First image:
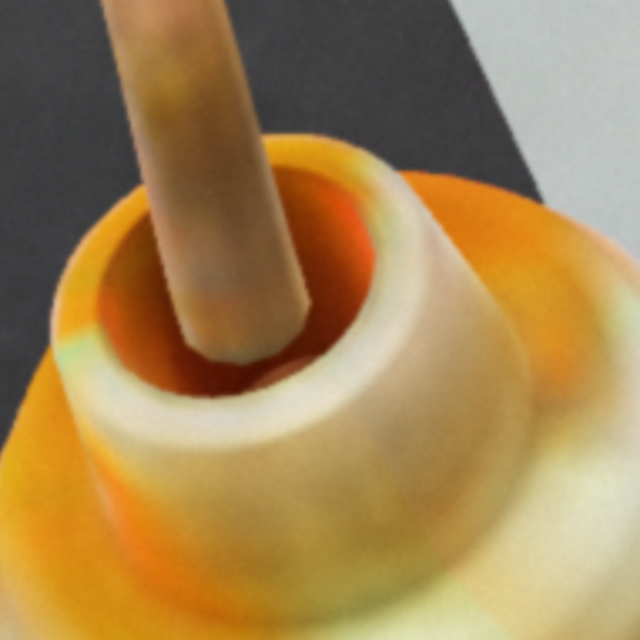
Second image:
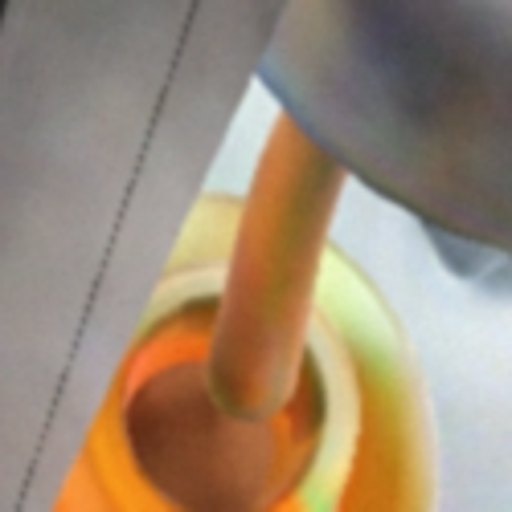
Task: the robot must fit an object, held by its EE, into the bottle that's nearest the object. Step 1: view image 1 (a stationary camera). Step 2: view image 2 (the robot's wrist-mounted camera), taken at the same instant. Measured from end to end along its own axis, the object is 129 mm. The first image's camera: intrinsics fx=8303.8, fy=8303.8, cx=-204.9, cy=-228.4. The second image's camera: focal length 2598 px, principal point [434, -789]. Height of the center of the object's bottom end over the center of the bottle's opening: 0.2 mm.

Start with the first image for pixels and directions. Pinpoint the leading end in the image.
[248, 318]
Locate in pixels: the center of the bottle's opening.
[237, 283]
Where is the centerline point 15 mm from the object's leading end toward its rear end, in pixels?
[176, 159]
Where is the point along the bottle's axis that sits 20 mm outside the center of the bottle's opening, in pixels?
[119, 55]
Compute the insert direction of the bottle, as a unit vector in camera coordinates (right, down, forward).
[0.33, 0.62, 0.71]
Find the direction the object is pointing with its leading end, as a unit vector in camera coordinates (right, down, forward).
[0.28, 0.59, 0.76]
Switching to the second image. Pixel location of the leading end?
[247, 376]
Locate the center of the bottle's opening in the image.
[223, 405]
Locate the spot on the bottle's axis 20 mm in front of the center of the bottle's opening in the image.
[266, 345]
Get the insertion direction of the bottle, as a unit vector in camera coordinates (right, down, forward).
[-0.21, 0.57, 0.79]
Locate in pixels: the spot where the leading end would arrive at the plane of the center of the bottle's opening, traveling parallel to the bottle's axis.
[247, 377]
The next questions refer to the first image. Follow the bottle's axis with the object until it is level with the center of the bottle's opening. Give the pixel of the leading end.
[249, 320]
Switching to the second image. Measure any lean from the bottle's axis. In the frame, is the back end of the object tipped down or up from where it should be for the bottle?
up
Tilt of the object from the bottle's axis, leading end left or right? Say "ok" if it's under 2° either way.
ok
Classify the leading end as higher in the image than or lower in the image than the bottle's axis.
higher
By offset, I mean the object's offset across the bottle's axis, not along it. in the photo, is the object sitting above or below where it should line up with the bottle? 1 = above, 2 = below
1
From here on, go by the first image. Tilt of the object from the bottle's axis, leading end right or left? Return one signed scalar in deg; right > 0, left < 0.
-2
